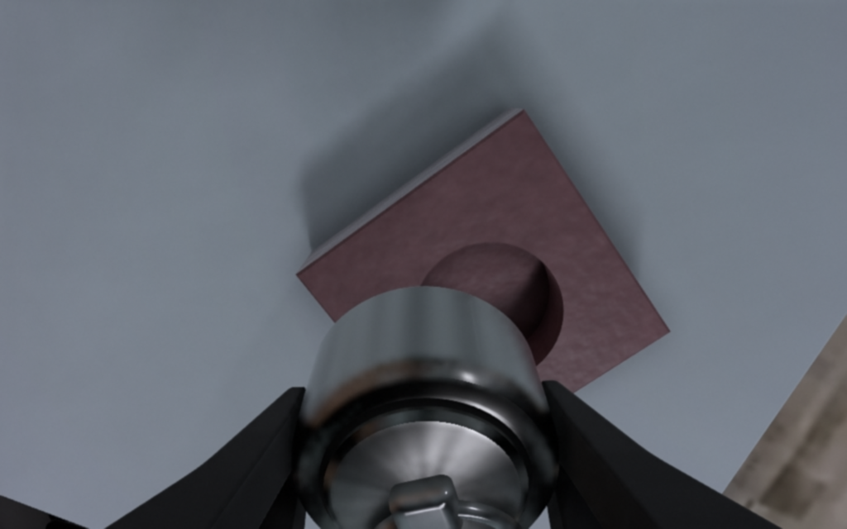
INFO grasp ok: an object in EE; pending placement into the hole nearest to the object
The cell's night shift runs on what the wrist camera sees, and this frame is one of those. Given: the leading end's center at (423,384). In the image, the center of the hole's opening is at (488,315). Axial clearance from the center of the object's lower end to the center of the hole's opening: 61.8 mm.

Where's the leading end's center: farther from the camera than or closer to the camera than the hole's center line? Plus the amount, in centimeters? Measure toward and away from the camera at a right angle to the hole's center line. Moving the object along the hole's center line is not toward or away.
1.12 cm closer
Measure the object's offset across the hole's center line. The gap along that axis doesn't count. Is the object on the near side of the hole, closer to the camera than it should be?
Yes
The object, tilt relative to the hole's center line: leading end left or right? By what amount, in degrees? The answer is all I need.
1 degree right
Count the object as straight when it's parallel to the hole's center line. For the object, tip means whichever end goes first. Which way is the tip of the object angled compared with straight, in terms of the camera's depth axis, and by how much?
Toward the camera, 9°
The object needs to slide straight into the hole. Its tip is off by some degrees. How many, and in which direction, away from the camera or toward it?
9 degrees, toward the camera.
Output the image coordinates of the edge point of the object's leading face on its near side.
(401,286)
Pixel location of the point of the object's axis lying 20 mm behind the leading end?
(425,454)
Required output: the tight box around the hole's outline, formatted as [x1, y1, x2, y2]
[414, 242, 563, 383]
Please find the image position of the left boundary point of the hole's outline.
(414,328)
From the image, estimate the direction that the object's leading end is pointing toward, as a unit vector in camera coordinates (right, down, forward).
[-0.01, -0.41, 0.91]
